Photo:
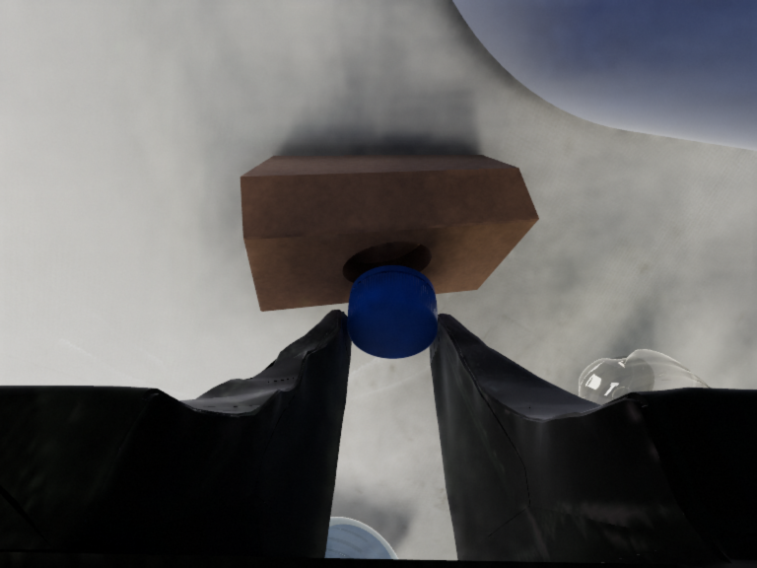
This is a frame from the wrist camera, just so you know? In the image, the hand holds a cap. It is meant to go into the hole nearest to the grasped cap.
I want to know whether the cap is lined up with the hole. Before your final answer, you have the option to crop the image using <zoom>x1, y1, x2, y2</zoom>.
<zoom>290, 170, 470, 350</zoom>
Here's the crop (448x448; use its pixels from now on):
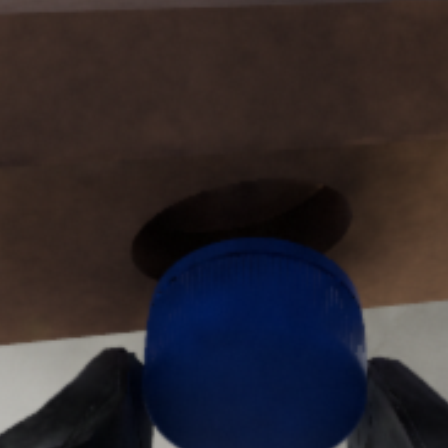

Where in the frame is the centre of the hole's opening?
[242, 238]

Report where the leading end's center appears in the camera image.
[255, 318]

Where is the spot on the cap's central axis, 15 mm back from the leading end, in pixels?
[255, 401]

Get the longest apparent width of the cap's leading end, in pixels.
212 px

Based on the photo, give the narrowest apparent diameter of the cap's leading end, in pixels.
151 px

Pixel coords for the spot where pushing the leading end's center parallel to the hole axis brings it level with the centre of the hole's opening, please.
[243, 261]

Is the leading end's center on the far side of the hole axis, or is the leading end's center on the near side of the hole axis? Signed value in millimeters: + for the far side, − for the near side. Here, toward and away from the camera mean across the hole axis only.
7.1

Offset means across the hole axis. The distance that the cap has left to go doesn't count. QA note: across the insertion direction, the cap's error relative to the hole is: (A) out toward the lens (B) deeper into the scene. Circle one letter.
B

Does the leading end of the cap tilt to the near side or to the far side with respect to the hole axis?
Far side

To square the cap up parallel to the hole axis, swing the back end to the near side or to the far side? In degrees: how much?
Far side, 24 deg

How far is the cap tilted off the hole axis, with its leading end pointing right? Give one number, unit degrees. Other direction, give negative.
8
